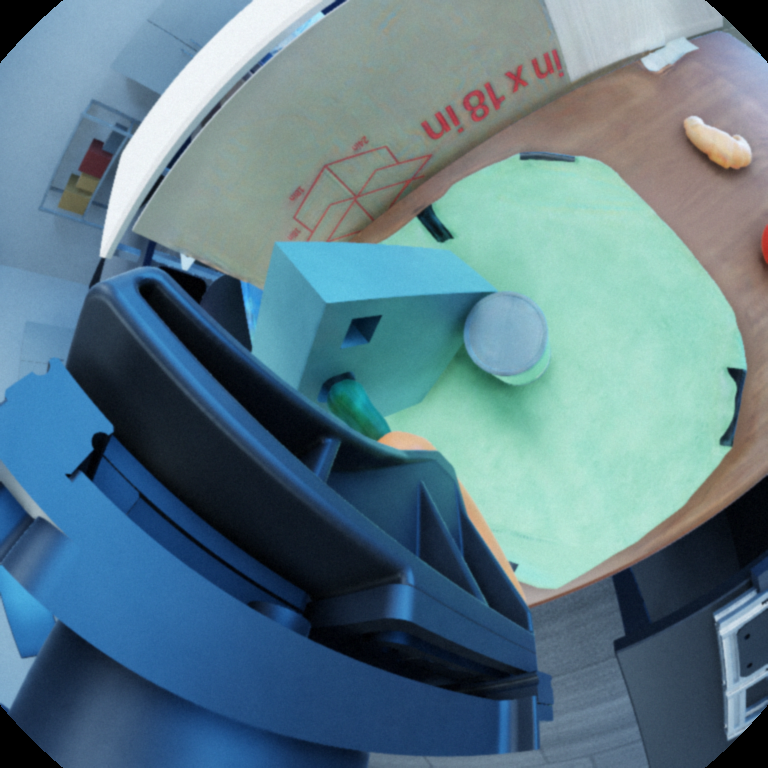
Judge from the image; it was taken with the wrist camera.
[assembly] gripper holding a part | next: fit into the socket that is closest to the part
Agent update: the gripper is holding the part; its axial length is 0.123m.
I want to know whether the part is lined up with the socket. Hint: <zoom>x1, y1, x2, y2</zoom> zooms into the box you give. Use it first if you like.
<zoom>250, 340, 390, 480</zoom>
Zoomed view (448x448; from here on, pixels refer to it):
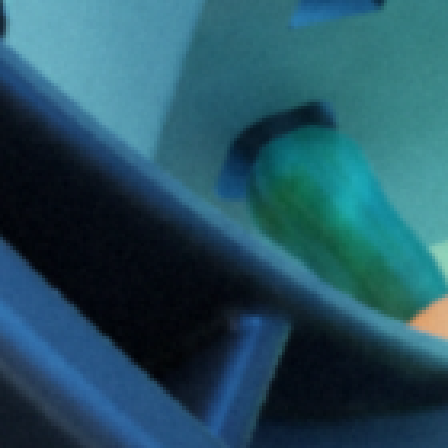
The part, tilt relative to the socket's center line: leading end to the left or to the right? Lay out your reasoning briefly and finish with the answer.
Leading end at (277, 149)
30 mm back along its center line: (417, 321)
If it were straight, that would be at (405, 323)
The difference has a component of 10.9 px to the right
At about 7.99 px/mm, that's 10.9 / 7.99 = 1.4 mm
Its rear end leans asin(1.4 / 30) = 3° that way, so its leading end points to the left
Answer: Left
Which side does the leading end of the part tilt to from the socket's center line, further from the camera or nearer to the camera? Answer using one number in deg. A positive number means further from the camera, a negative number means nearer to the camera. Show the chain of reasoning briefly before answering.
If it were straight, the part would be seen about 63° from end-on
It's seen about 68° from end-on
Its rear end leans 68 - 63 = 5° further from the camera, so its leading end points nearer to the camera
Answer: -5
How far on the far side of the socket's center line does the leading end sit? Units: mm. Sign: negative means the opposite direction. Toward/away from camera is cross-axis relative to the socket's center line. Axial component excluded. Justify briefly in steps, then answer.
Leading end at (277, 149), socket at (277, 152)
Gap along the axis ≈ 3.2 mm
Pushed straight in, it lands at (264, 132)
Its miss has a component of 22.8 px nearer to the camera
Scale that way ≈ 3.39 px/mm
Offset = 22.8 / 3.39 = 6.7 mm
Answer: -6.7
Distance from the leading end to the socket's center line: 6.7 mm
